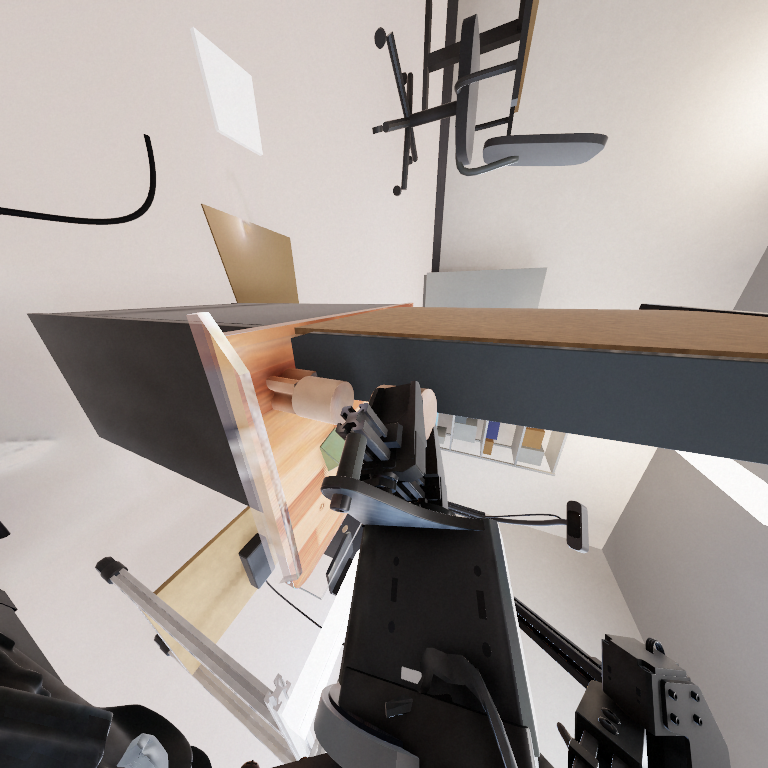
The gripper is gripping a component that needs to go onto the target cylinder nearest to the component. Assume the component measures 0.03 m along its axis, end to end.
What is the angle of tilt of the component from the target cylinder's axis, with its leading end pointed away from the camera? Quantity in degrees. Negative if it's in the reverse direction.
+15
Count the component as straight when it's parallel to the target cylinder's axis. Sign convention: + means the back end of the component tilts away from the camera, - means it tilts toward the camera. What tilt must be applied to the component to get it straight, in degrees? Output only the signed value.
+15
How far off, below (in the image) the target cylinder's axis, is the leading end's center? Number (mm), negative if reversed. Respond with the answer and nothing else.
-1.7
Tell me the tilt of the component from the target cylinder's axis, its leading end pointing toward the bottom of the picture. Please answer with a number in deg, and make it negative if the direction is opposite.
+1
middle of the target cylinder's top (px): x=343, y=403
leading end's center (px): x=382, y=407
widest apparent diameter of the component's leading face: 47 px
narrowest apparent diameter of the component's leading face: 27 px
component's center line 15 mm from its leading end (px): x=403, y=411
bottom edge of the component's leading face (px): x=378, y=431
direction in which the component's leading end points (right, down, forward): [-0.81, -0.07, 0.58]
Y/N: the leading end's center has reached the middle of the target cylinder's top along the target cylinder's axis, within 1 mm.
no
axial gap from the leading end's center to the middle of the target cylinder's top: 27.5 mm
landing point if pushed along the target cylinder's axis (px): x=343, y=400
